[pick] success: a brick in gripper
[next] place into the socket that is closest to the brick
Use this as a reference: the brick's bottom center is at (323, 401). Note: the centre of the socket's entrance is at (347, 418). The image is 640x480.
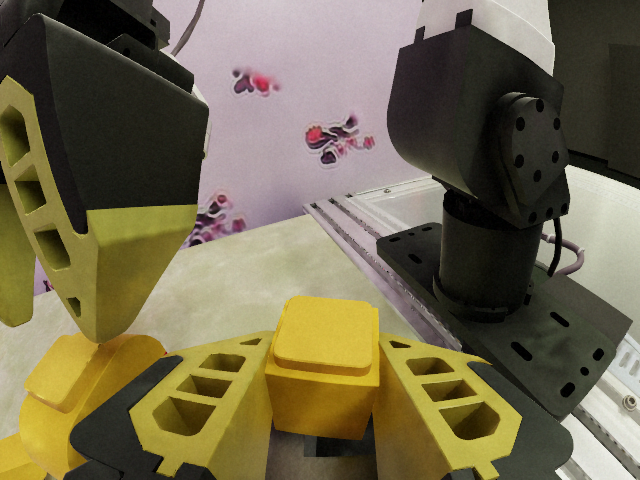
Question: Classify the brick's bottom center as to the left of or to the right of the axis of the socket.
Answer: Left
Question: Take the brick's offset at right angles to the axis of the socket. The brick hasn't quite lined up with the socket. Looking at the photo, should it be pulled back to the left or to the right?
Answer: It should be pulled back to the right.
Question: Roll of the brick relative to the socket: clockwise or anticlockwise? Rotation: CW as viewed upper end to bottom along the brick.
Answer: Clockwise
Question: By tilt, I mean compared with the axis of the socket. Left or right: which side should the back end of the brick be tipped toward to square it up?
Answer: Left
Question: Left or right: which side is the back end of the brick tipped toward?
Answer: Right
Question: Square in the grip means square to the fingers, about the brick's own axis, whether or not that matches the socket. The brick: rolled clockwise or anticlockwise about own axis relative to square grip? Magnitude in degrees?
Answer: Clockwise, 7 degrees
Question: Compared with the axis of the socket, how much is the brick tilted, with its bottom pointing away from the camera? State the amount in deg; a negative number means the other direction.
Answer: 3
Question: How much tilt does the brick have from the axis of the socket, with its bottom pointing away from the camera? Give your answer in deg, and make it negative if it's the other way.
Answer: 3
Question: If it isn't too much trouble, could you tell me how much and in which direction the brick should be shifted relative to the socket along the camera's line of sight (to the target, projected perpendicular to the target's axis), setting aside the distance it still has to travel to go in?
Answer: 8.7 mm toward the camera
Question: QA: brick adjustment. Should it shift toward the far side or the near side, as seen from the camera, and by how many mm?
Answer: Near side, 8.7 mm
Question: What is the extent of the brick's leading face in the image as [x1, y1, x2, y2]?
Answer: [275, 365, 365, 440]
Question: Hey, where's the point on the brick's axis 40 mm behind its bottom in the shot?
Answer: (326, 334)
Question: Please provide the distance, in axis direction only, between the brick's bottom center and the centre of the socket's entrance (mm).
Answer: 3.1 mm
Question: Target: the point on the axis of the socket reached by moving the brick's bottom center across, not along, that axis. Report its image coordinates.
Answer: (347, 414)
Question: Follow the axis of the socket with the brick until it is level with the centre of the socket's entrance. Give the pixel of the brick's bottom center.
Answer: (324, 404)
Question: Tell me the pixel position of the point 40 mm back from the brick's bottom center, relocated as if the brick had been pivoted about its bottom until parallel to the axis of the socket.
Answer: (304, 332)
